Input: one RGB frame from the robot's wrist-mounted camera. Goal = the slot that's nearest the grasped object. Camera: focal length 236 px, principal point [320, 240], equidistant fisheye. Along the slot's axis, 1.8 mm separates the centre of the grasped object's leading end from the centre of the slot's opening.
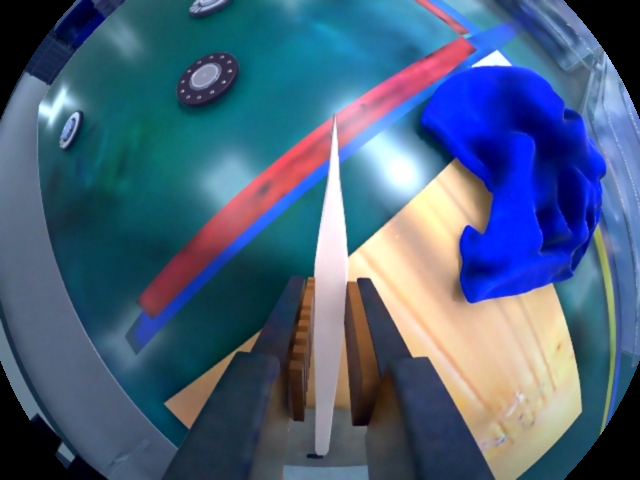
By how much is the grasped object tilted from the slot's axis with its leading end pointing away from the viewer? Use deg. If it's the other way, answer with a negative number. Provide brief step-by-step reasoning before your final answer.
Leading end at [321, 453]
50 mm back along its center line: [327, 358]
If it were straight, that would be at [327, 359]
The difference has a component of 1.2 px away from the viewer
At about 1.4 px/mm, that's 1.2 / 1.4 = 0.9 mm
Its tail end leans asin(0.9 / 50) = 1° that way, so its leading end points toward the viewer
Answer: -1
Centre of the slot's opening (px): [314, 456]
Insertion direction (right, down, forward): [-0.03, 1.00, -0.01]
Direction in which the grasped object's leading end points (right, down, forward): [-0.04, 1.00, -0.02]
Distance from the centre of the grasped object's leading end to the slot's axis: 2.8 mm
